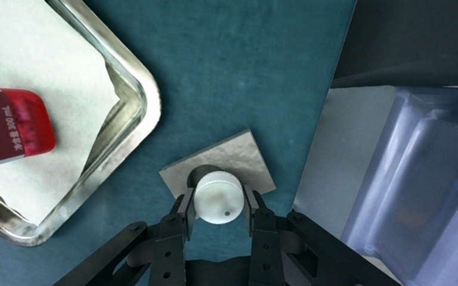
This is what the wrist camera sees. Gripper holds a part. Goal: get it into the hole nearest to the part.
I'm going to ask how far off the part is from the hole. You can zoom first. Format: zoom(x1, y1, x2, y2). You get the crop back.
zoom(170, 120, 280, 230)
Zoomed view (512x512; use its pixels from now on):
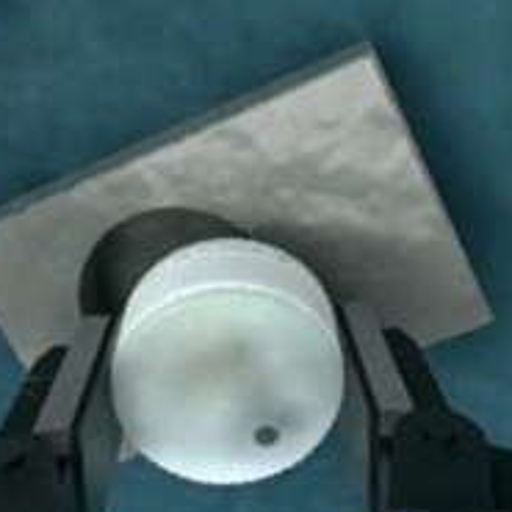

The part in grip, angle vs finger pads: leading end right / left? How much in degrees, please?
1 degree right

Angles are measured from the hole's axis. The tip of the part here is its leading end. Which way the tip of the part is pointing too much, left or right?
It points too much to the left.

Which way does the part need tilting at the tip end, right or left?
Right

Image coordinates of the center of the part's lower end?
(229, 331)

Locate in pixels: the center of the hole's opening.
(180, 302)

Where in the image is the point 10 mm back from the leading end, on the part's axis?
(228, 363)

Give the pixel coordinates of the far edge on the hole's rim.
(158, 388)

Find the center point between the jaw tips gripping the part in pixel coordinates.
(229, 369)

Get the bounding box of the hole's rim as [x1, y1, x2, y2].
[78, 207, 283, 391]

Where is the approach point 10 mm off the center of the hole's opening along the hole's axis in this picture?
(171, 330)

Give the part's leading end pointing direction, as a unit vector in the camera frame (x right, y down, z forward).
[-0.05, -0.28, 0.96]

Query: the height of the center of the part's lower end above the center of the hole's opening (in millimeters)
5.8

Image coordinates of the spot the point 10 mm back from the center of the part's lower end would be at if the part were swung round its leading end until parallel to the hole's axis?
(223, 362)

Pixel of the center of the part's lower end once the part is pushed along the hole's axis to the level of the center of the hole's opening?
(232, 315)
